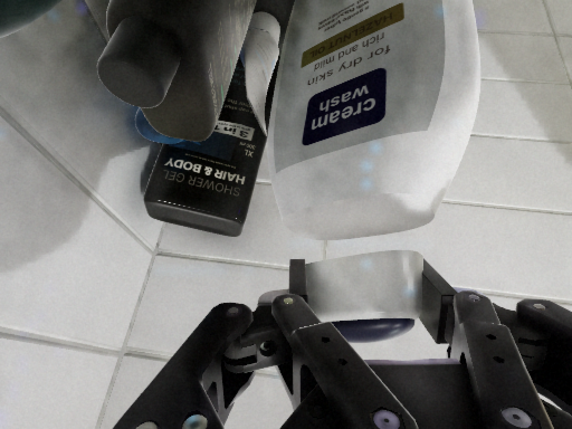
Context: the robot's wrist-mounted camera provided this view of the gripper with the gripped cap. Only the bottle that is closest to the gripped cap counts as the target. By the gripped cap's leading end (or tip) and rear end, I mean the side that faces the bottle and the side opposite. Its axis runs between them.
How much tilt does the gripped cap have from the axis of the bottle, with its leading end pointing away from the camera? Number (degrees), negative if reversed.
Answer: -7

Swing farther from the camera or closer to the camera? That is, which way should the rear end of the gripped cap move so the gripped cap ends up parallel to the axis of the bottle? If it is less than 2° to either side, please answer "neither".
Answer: Closer

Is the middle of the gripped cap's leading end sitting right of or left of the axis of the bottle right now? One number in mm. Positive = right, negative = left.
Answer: 2

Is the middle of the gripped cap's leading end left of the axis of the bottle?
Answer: No

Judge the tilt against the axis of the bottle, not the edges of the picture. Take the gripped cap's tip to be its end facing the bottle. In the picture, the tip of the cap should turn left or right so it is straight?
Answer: right

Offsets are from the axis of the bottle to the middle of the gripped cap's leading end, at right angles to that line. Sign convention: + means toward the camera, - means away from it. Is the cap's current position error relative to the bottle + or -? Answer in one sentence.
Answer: The error is -.
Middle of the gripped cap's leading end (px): (355, 264)
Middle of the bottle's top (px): (352, 220)
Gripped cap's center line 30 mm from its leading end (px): (361, 331)
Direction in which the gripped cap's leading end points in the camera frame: [-0.01, -0.93, 0.37]
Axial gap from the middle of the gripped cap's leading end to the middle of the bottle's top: 7 mm
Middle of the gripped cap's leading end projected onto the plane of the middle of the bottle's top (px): (356, 250)
